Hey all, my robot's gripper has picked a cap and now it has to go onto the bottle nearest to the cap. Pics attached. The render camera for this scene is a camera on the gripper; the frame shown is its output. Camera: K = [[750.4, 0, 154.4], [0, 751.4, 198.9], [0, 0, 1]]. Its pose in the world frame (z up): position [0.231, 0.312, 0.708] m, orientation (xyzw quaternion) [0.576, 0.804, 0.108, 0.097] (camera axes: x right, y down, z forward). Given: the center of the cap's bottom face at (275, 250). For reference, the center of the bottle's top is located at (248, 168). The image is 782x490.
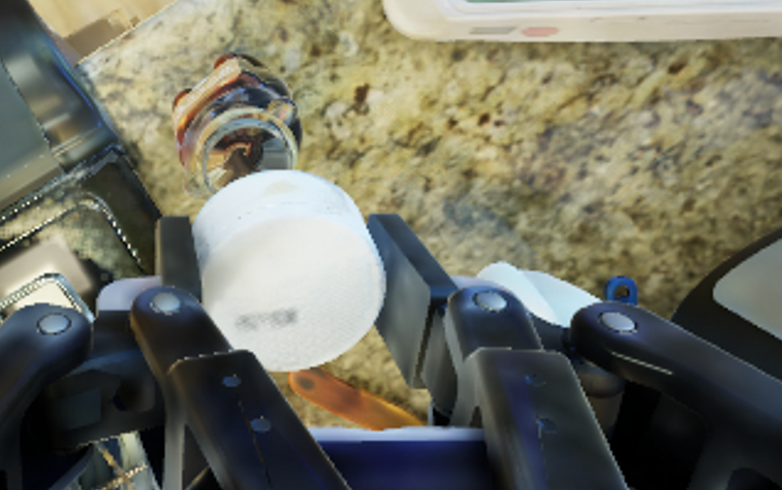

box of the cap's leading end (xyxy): [186, 168, 365, 322]
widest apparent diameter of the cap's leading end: 181 px
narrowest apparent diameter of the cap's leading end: 151 px
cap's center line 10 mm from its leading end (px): (282, 274)
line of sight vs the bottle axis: 15 degrees
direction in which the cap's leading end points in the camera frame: [-0.02, -0.46, 0.89]
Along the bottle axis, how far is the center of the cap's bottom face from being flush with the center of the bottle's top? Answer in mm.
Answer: Unclear at this size: roughly 91 to 121 mm. A closer look would help.
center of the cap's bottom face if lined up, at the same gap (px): (291, 286)
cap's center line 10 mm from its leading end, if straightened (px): (281, 266)
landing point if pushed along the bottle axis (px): (238, 145)
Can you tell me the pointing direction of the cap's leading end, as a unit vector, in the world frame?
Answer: [-0.16, -0.10, -0.98]
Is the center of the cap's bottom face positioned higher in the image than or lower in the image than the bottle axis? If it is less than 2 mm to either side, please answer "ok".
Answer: higher
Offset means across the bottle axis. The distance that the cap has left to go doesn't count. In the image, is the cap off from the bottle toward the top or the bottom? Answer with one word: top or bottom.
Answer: top
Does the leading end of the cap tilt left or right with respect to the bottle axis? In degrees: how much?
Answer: 3 degrees left
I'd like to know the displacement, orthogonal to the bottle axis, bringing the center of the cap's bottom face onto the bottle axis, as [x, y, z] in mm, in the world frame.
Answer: [7.3, 6.7, 0.0]
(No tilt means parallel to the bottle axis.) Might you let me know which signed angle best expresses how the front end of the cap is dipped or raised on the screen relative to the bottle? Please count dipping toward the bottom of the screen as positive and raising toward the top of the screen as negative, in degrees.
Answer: -11°
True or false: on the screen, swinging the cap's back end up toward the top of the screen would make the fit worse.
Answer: False
